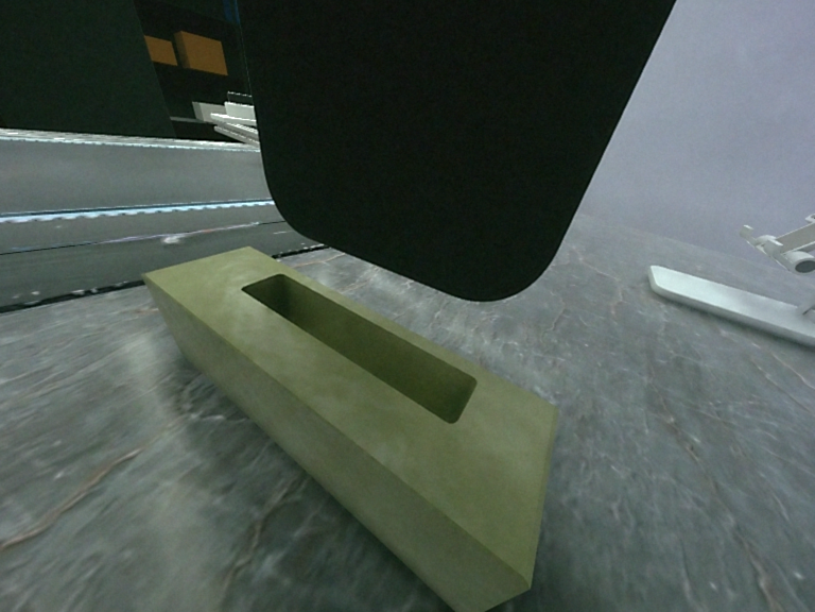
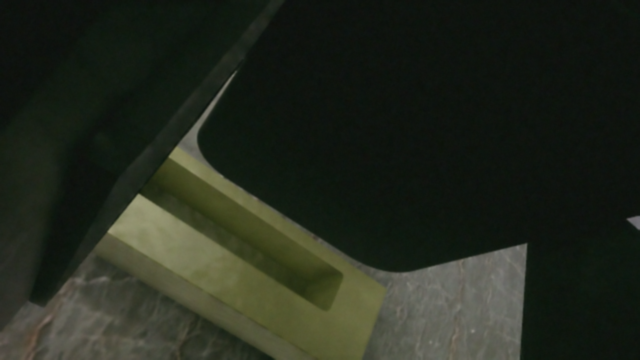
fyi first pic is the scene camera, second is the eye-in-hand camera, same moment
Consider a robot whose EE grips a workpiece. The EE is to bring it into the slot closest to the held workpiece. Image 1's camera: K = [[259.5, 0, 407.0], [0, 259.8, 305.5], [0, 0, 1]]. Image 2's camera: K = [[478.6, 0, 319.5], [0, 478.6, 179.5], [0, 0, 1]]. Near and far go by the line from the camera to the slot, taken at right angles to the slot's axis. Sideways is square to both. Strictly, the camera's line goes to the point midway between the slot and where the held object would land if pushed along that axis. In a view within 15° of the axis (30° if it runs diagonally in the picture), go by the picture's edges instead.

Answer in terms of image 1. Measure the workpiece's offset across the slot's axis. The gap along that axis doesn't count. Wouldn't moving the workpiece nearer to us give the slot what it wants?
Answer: Yes
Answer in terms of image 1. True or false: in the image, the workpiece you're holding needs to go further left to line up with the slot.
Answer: True
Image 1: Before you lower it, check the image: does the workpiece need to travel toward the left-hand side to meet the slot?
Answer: Yes
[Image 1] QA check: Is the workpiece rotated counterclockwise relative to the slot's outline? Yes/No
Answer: Yes
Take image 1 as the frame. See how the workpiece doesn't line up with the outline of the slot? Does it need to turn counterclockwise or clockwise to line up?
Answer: clockwise
